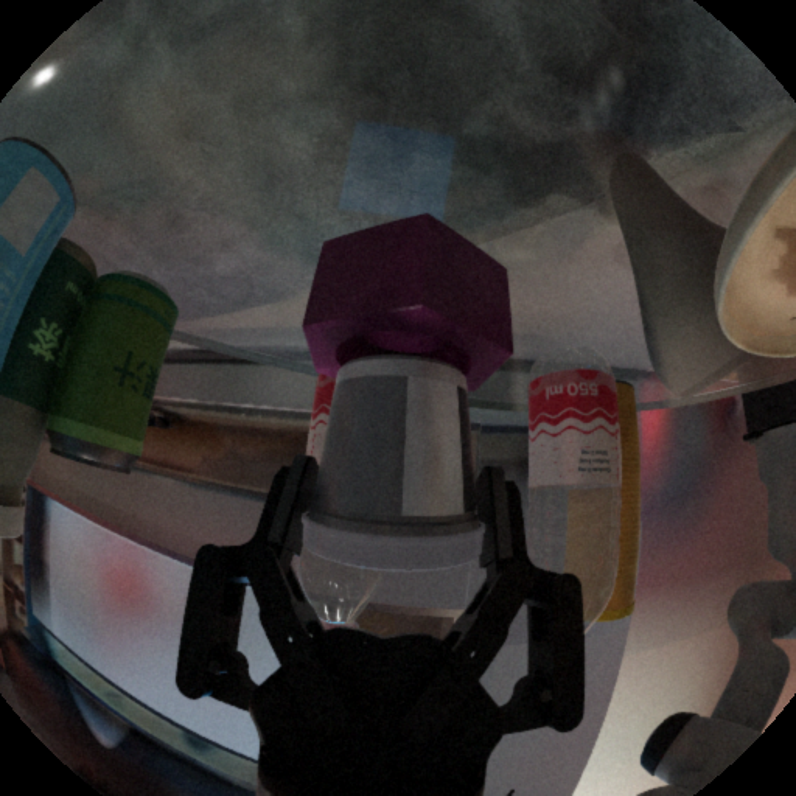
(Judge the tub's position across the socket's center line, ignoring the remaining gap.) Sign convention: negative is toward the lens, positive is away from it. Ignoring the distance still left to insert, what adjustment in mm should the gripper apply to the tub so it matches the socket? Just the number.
11.6
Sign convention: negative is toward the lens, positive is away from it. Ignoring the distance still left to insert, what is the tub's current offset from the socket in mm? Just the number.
-11.6
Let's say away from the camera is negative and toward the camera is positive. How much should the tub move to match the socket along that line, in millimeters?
-11.6 mm
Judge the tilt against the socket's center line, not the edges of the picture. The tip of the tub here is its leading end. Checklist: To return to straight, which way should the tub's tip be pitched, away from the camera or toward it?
The tip should be pitched 5° away from the camera.
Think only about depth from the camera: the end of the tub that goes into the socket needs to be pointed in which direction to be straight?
Away from the camera
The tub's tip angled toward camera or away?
toward
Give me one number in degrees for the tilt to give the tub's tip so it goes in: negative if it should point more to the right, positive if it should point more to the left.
-2°
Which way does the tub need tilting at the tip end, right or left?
Right
